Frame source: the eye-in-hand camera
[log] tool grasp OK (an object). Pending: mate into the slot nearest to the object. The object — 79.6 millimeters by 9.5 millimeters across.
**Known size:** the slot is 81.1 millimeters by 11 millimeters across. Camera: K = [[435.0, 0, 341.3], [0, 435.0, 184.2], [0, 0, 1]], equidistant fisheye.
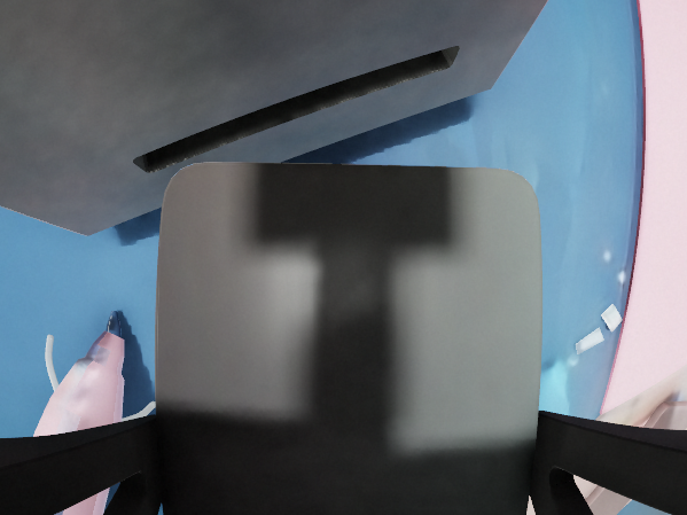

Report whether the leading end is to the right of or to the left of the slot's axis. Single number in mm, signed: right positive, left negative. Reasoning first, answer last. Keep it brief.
Leading end at (352, 167), slot at (300, 106)
Gap along the axis ≈ 19.1 mm
Pushed straight in, it lands at (321, 92)
Its miss has a component of 24.7 px right
Scale that way ≈ 4.42 px/mm
Offset = 24.7 / 4.42 = 5.6 mm
So: 5.6
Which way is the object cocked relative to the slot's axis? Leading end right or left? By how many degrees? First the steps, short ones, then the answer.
Leading end at (352, 167)
50 mm back along its center line: (348, 409)
If it were straight, that would be at (443, 392)
The difference has a component of 94.6 px left
At about 4.99 px/mm, that's 94.6 / 4.99 = 19.0 mm
Its back end leans asin(19.0 / 50) = 22° that way, so its leading end points right
So: 22° right
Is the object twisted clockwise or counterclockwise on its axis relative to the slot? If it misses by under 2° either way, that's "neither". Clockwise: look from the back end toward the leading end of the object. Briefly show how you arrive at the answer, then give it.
Across its leading end, its midline runs from (187, 165) to (515, 171)
Matched to the slot, that would run from (187, 164) to (514, 172)
So it's rolled about 1° counterclockwise
So: neither
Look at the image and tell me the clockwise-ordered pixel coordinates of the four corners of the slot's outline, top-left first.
(129, 160), (461, 44), (451, 67), (149, 174)
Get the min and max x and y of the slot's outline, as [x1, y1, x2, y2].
[129, 44, 461, 174]
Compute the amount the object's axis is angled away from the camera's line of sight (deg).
75
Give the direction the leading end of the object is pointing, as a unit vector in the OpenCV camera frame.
[0.02, -0.97, 0.22]
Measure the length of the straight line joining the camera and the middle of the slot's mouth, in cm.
10.0 cm
